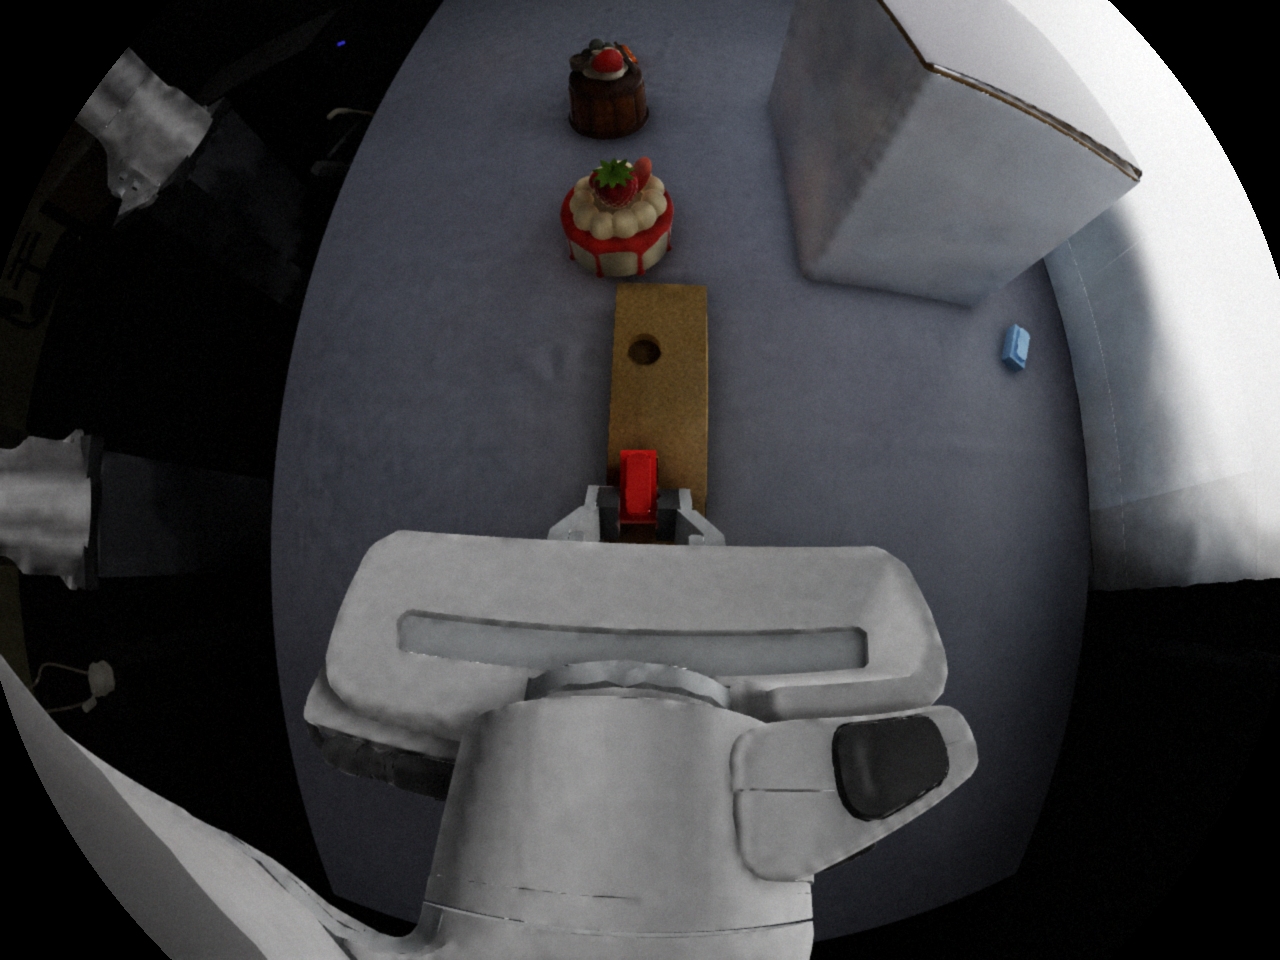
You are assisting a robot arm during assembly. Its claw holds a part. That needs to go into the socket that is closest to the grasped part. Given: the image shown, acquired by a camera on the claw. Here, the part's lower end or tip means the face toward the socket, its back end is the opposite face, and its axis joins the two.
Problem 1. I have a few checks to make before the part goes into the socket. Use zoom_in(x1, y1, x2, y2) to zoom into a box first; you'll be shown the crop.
zoom_in(570, 440, 700, 570)
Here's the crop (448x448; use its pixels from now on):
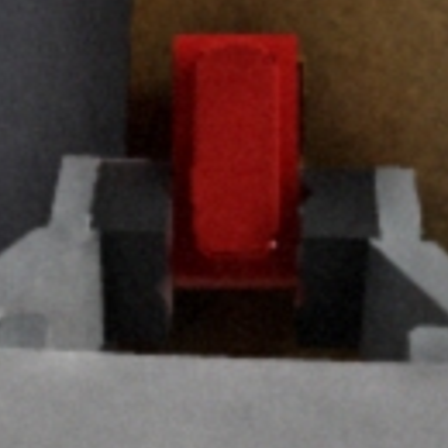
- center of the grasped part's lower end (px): (236, 168)
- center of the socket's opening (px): (238, 170)
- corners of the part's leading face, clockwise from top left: (177, 53), (296, 53), (297, 287), (174, 287)
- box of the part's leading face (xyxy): [174, 53, 297, 287]
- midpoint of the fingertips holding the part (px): (237, 198)
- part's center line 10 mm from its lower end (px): (235, 154)
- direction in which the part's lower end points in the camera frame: [0.01, 0.20, 0.98]
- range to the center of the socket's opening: 21.8 cm
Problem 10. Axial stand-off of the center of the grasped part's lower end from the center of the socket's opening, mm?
Unclear from nearly end-on: roughly 0 to 22 mm. A side view would help.
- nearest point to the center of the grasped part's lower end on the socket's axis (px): (237, 165)
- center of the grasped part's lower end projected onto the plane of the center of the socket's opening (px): (237, 173)
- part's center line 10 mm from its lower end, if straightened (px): (235, 162)
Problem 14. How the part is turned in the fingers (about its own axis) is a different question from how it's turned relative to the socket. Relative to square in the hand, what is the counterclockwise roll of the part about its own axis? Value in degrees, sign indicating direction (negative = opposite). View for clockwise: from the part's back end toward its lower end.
1.9
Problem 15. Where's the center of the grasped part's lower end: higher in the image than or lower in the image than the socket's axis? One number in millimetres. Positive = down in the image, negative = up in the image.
0
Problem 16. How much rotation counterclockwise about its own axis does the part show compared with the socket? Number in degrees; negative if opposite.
1.9
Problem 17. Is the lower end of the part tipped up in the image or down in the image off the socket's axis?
down
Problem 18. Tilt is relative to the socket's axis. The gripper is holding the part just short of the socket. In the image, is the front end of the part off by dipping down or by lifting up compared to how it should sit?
down
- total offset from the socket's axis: 0 mm
